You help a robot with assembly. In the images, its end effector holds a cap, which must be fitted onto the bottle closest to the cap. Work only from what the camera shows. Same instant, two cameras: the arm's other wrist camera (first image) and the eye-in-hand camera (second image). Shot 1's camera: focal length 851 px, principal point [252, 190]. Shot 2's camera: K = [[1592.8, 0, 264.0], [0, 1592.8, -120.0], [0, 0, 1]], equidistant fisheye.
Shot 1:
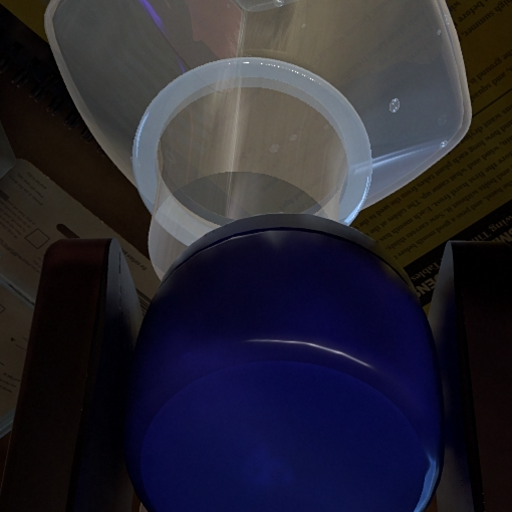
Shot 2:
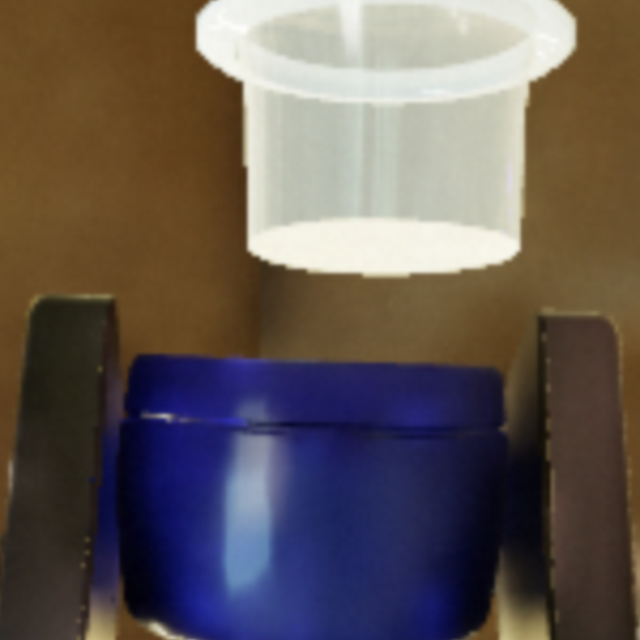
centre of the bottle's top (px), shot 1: [242, 251]
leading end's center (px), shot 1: [286, 326]
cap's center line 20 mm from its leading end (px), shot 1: [282, 457]
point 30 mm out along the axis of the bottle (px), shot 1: [220, 454]
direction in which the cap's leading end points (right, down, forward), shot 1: [0.05, -0.45, 0.89]
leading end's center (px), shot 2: [316, 362]
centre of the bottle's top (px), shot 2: [383, 249]
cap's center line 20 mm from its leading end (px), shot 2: [306, 604]
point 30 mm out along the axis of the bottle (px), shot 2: [376, 606]
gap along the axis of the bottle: 10.1 mm
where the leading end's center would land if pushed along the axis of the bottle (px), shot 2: [319, 241]
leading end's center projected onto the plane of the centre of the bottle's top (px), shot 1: [288, 269]

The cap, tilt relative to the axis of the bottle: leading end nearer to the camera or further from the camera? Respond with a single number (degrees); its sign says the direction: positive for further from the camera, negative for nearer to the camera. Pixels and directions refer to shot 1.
7

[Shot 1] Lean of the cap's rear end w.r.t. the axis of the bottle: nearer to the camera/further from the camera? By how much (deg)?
nearer, 7 degrees

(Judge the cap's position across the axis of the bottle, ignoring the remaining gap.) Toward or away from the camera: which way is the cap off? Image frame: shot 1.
Away from the camera

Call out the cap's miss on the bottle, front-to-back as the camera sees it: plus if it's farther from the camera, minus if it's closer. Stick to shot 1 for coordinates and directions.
+2.2 mm
